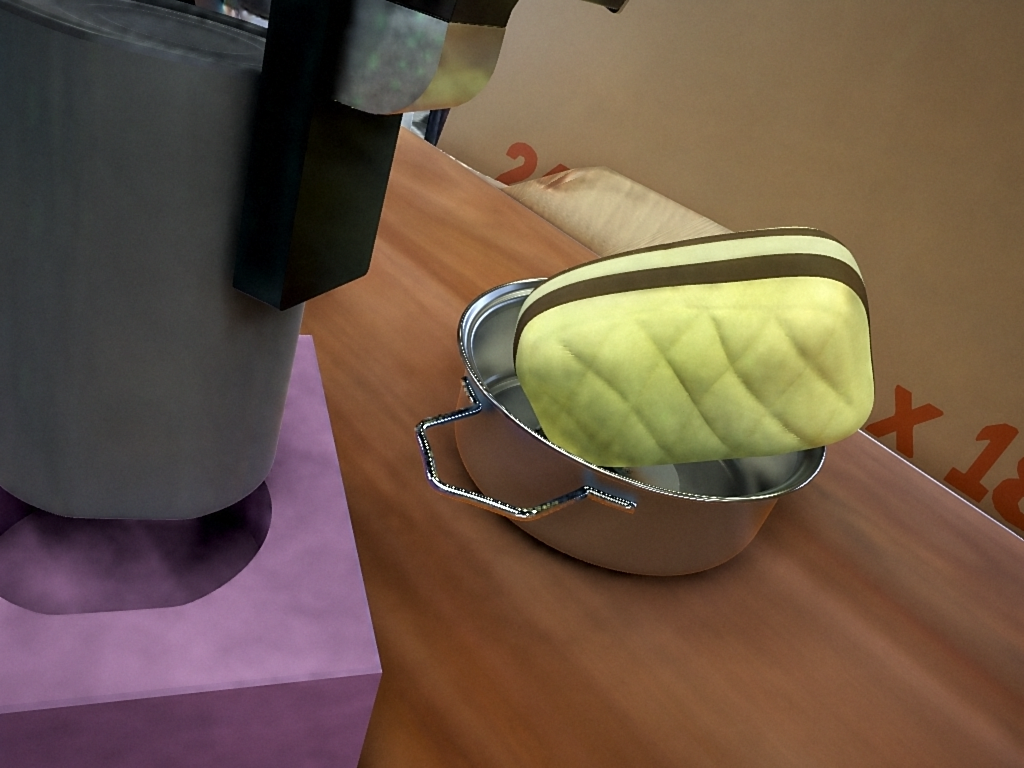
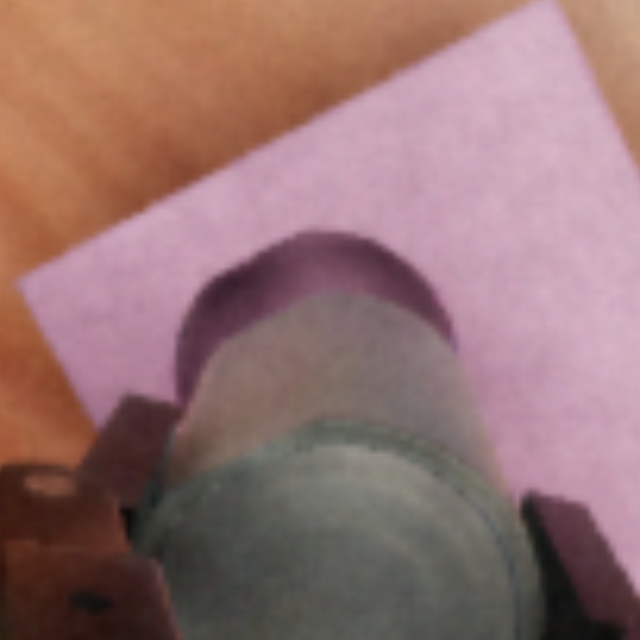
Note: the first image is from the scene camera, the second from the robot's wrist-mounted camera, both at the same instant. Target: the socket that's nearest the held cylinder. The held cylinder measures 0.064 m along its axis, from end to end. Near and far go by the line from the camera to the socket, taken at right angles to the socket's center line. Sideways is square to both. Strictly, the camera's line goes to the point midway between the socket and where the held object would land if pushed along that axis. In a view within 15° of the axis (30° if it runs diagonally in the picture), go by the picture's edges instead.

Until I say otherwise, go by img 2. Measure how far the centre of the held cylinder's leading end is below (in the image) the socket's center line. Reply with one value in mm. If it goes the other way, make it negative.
7.5

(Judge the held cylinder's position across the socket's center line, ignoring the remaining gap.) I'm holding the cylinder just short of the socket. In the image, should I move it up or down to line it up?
up
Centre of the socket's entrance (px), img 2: (315, 373)
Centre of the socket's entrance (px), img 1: (126, 507)
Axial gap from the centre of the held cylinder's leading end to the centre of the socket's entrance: 6.9 mm

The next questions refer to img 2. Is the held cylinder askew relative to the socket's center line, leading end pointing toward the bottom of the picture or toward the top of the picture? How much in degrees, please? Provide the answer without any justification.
6 degrees up
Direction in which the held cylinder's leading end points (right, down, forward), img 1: [-0.28, 0.86, 0.43]
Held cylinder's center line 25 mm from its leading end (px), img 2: (332, 489)
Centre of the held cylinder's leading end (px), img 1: (137, 440)

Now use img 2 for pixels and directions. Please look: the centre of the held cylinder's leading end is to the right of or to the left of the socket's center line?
Right

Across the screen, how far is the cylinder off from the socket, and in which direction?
2.8 mm to the right
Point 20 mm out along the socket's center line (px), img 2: (315, 396)
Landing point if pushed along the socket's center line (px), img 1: (136, 473)
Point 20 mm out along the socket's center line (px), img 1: (126, 405)
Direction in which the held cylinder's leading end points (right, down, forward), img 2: [0.07, -0.27, 0.96]
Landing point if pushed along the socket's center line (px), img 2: (333, 421)
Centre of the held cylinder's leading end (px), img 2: (333, 430)
